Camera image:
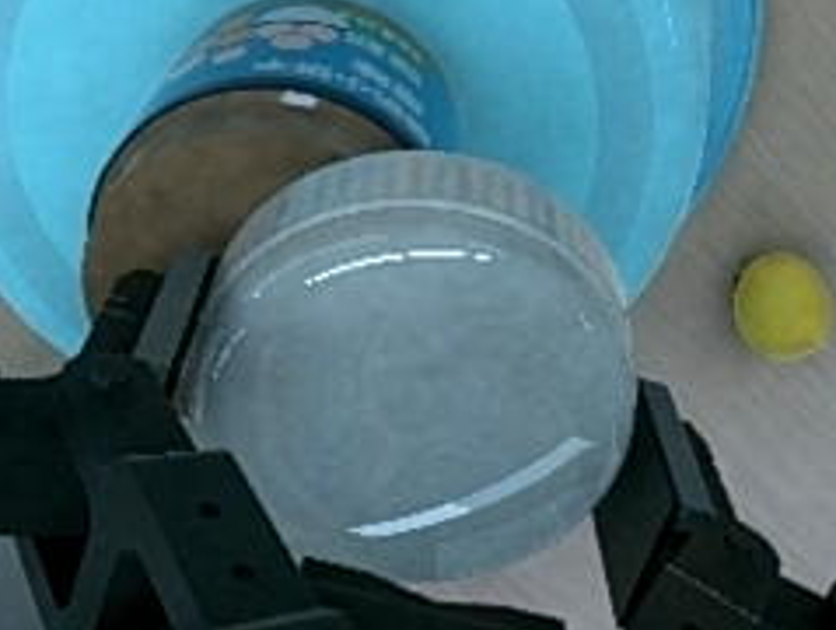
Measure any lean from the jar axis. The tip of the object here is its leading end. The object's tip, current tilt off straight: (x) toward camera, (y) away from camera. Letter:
x
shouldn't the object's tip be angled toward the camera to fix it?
no
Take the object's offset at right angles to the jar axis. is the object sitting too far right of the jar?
yes
